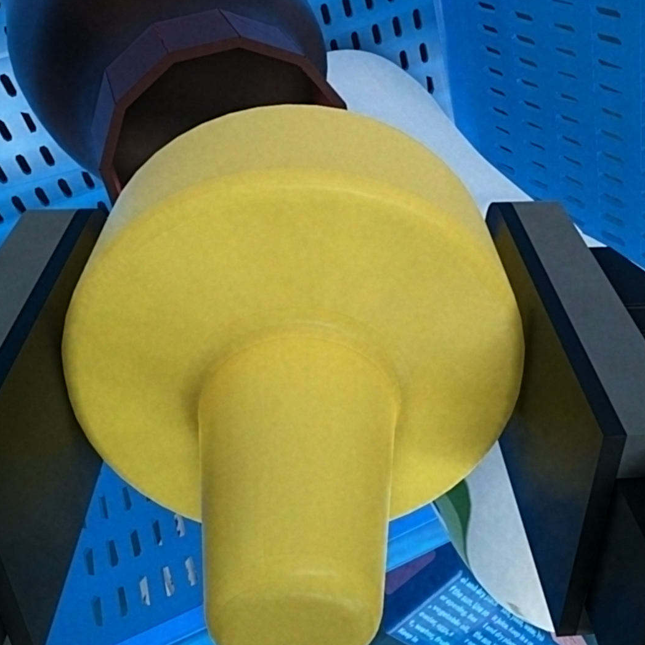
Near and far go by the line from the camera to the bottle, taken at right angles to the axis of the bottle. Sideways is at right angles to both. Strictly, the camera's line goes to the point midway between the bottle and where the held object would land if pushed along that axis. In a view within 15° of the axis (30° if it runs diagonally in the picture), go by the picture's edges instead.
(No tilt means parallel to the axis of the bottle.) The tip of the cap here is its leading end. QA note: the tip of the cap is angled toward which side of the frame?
Right
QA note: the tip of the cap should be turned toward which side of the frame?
Left
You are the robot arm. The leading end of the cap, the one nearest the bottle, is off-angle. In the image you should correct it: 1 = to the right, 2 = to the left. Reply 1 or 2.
2
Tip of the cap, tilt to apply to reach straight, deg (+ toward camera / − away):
7°
